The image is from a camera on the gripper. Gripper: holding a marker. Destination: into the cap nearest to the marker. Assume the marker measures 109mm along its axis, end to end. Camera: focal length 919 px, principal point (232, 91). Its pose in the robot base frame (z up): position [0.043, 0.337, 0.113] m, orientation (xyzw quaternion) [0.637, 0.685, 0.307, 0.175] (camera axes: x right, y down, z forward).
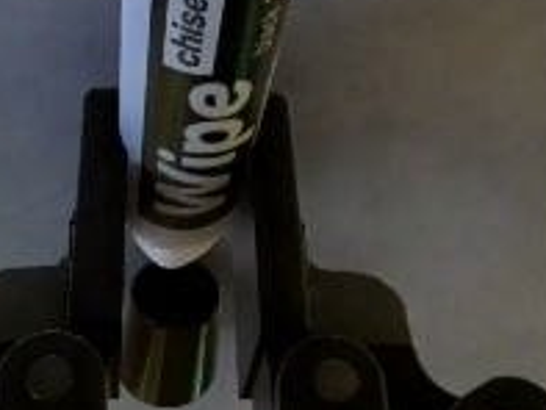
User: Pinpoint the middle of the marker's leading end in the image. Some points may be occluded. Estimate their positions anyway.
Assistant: (171, 246)

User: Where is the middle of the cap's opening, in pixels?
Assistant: (176, 291)

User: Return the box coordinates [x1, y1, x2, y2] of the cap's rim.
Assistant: [135, 259, 216, 325]

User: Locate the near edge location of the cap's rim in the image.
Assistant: (171, 324)

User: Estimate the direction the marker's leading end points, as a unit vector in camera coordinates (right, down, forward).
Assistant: [-0.11, 0.55, 0.83]

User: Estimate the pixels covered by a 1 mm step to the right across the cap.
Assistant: 5.6

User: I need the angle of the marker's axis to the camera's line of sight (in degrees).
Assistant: 24 degrees

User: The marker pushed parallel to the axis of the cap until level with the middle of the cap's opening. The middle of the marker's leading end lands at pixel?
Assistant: (165, 291)

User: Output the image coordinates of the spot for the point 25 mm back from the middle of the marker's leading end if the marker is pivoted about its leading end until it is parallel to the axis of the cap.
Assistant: (185, 138)

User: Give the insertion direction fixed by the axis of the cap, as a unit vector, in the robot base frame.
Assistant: [1.00, 0.00, 0.00]

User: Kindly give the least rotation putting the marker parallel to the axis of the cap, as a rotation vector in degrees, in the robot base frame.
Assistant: [0, -17, -3]

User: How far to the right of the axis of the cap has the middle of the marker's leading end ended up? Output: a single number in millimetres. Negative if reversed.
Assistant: -2

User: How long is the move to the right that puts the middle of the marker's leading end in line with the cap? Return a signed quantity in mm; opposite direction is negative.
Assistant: 2

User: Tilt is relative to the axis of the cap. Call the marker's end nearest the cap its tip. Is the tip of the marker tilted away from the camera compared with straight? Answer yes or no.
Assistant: yes

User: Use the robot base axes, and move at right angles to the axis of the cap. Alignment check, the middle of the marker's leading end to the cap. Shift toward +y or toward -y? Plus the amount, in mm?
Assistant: +y, 2 mm
